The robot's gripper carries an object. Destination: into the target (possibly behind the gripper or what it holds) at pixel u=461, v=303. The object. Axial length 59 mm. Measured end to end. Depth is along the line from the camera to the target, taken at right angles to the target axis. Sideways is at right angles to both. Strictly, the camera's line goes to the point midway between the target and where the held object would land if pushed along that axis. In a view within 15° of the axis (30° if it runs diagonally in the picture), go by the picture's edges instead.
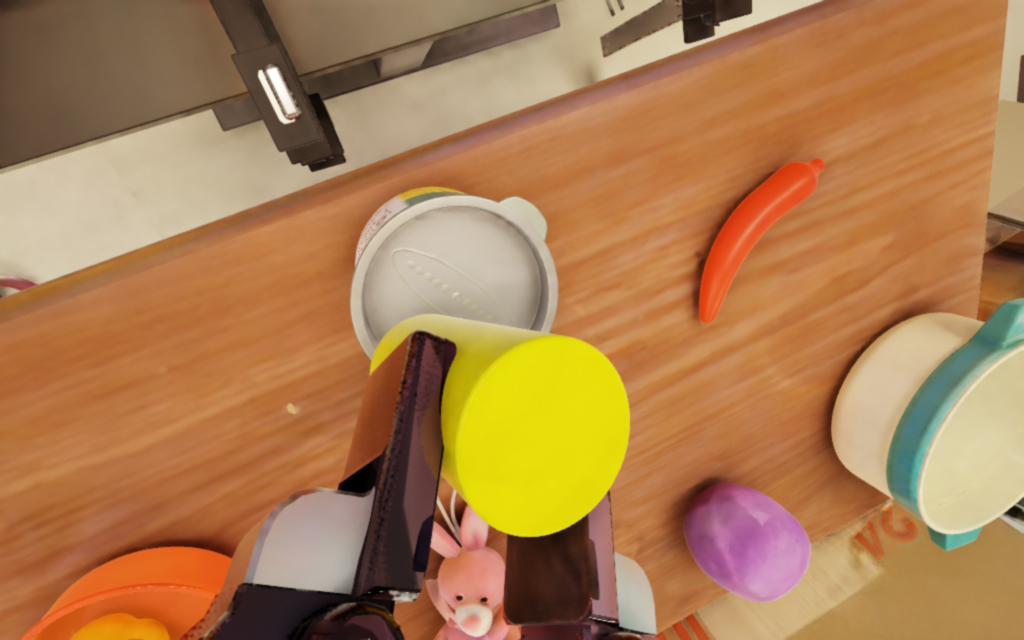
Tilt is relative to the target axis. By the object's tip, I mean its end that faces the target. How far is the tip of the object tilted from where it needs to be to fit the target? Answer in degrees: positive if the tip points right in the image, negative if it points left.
-15°
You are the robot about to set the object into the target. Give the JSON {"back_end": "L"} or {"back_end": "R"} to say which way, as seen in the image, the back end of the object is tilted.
{"back_end": "R"}
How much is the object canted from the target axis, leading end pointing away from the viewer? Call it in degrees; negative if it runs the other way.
8
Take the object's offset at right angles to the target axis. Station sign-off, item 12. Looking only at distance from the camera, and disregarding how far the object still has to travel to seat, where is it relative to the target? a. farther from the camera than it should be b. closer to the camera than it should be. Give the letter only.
a
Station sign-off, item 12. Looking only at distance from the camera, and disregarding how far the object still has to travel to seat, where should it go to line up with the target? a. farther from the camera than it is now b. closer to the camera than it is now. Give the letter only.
b
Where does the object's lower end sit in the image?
[428, 371]
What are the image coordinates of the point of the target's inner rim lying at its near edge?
[421, 214]
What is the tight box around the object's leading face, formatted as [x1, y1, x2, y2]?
[369, 313, 481, 427]
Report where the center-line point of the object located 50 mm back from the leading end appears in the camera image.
[520, 422]
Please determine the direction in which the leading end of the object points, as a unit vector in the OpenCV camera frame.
[-0.46, -0.07, 0.89]
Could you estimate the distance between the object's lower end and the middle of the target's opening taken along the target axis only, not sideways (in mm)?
28.1 mm
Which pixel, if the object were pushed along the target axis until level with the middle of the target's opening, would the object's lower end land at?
[416, 334]
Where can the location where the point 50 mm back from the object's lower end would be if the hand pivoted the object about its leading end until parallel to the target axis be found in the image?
[469, 499]
